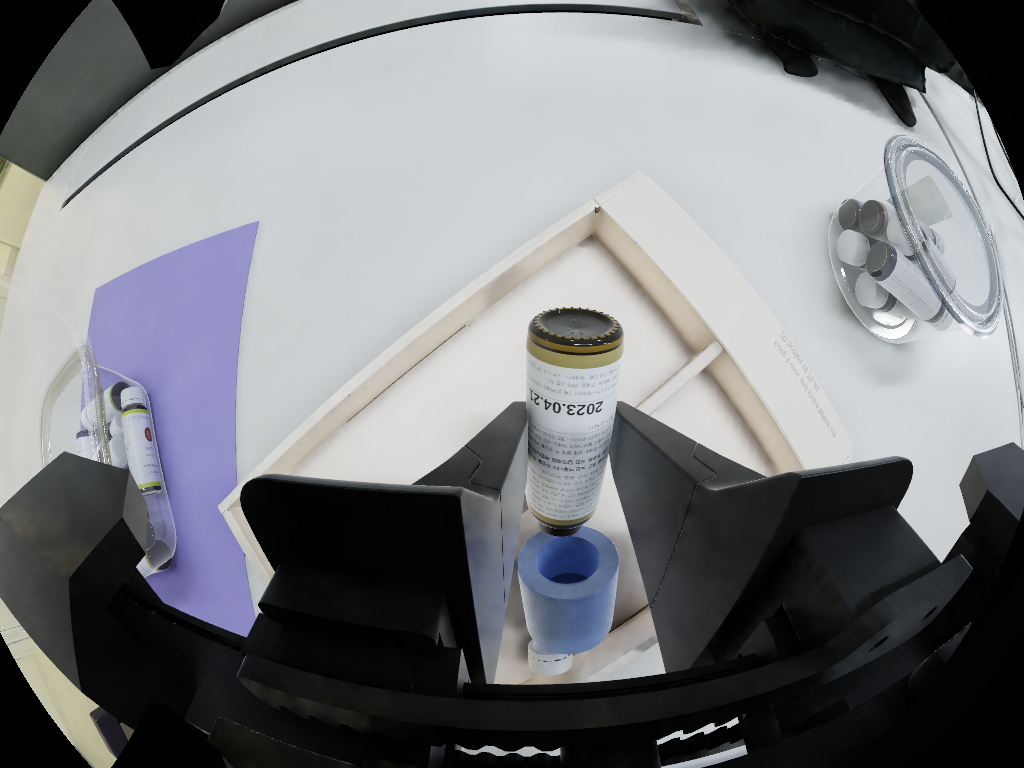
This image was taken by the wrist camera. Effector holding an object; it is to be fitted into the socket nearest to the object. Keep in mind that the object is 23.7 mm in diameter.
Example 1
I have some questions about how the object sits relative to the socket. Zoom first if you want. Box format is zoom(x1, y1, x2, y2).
zoom(300, 210, 790, 700)
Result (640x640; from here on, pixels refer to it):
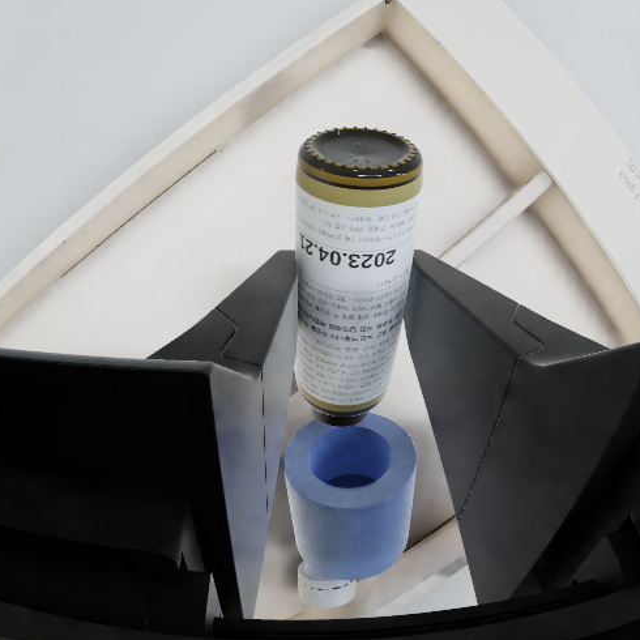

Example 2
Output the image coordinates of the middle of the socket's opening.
(349, 455)

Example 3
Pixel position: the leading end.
(340, 402)

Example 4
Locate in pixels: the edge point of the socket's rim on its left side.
(307, 457)

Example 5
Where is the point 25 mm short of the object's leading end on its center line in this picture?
(347, 332)

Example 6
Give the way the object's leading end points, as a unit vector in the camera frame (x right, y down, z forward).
[0.02, 0.86, 0.52]

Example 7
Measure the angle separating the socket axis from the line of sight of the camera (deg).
40.9

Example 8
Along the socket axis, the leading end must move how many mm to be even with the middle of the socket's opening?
24.4 mm

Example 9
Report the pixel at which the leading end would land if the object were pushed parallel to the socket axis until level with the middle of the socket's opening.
(343, 462)

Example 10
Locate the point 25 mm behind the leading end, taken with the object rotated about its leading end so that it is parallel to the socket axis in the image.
(335, 323)

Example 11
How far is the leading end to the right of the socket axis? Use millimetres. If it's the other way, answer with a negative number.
-2.0

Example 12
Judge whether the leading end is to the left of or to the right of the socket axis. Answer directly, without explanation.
Left

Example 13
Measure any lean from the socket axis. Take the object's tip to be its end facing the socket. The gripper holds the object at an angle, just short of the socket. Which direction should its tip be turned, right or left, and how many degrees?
Right, 5.8 degrees

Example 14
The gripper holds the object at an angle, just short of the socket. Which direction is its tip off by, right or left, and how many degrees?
Left, 5.8 degrees

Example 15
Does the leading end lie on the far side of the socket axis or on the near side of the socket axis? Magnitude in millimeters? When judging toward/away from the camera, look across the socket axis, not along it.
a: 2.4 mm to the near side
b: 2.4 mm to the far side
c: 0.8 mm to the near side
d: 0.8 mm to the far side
a

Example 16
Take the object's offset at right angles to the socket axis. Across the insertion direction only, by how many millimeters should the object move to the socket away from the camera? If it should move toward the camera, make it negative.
+2.4 mm

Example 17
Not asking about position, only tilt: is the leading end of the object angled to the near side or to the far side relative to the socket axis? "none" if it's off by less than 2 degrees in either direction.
Far side

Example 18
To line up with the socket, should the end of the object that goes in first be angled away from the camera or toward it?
toward
